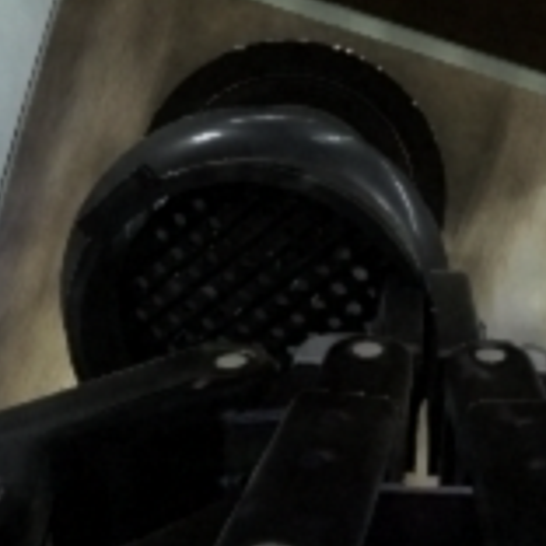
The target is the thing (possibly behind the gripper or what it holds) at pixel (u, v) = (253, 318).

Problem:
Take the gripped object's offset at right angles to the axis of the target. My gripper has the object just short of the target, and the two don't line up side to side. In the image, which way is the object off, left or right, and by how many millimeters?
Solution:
Right, 1.7 mm
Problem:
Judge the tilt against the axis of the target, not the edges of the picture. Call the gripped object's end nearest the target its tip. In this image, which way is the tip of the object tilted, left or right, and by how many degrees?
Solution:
Right, 9 degrees
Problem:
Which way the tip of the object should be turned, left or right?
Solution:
It should be turned to the left.
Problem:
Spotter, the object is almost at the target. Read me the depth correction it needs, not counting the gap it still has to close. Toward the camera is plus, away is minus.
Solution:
-6.5 mm
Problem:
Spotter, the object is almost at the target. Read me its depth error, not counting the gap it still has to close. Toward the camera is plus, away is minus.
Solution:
+6.5 mm
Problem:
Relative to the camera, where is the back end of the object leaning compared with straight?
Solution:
Away from the camera
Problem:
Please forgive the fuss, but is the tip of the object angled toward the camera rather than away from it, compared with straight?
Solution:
Yes
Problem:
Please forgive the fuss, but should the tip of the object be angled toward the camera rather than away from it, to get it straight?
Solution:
No
